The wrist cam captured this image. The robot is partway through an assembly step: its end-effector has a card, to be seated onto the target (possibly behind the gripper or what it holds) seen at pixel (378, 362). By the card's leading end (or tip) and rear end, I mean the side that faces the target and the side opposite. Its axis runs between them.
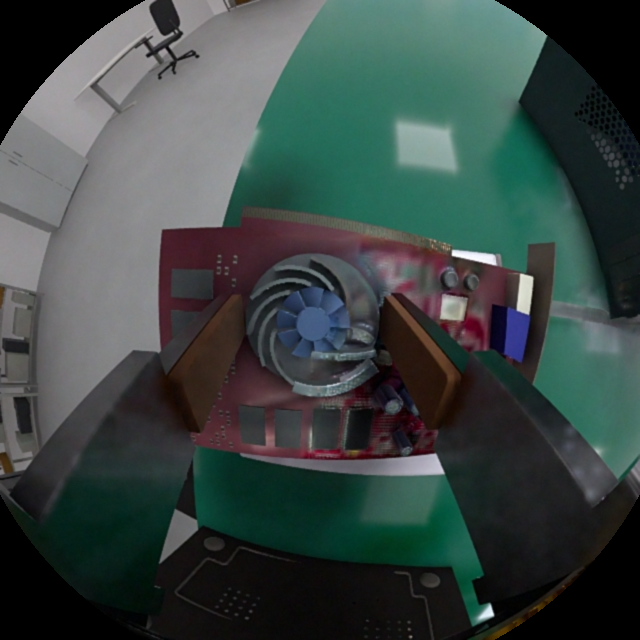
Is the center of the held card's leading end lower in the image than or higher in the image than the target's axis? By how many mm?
Higher, 4.8 mm

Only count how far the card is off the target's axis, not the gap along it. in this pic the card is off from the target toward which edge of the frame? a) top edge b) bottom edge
a

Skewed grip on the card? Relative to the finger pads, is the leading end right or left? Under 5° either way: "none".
none

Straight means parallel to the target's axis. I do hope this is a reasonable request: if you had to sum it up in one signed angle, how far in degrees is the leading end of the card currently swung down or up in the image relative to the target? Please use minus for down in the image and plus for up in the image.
+17.1°

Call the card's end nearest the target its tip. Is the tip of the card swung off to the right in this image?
No.

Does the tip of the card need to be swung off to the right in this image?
Yes.

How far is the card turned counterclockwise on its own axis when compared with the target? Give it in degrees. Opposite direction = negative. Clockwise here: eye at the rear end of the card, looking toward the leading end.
-1.0
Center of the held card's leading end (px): (368, 356)
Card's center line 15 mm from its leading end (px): (378, 370)
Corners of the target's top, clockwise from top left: (252, 246), (501, 254), (491, 470), (239, 457)
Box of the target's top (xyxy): [239, 246, 501, 470]
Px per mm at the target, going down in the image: 1.7
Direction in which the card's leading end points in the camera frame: [-0.04, -0.18, 0.98]
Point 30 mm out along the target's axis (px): (382, 365)
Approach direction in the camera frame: [0.17, 0.12, 0.98]
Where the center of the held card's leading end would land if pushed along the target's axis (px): (366, 354)
